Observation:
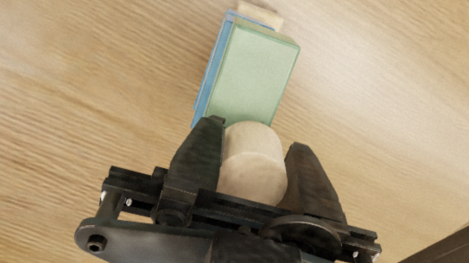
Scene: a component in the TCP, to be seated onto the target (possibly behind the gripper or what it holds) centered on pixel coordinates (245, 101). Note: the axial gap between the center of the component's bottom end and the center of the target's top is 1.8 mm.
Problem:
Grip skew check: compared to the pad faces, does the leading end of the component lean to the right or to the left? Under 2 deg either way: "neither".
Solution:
neither
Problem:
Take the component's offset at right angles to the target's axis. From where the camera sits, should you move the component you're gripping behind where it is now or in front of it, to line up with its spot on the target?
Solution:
In front
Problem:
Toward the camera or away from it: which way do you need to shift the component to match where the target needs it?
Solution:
Toward
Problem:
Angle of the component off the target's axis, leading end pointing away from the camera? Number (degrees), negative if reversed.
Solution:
-3
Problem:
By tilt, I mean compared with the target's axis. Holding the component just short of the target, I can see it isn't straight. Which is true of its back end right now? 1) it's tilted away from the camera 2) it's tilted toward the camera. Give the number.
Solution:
1
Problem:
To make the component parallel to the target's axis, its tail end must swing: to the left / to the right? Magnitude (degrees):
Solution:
1 deg right
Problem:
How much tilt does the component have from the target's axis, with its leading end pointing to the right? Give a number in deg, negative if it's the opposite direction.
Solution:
1
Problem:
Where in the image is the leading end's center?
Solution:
[249, 150]
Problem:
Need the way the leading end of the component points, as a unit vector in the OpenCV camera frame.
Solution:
[-0.08, -0.46, 0.88]
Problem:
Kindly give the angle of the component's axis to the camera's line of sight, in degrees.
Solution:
27
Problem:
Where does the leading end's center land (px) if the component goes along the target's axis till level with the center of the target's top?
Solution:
[248, 148]
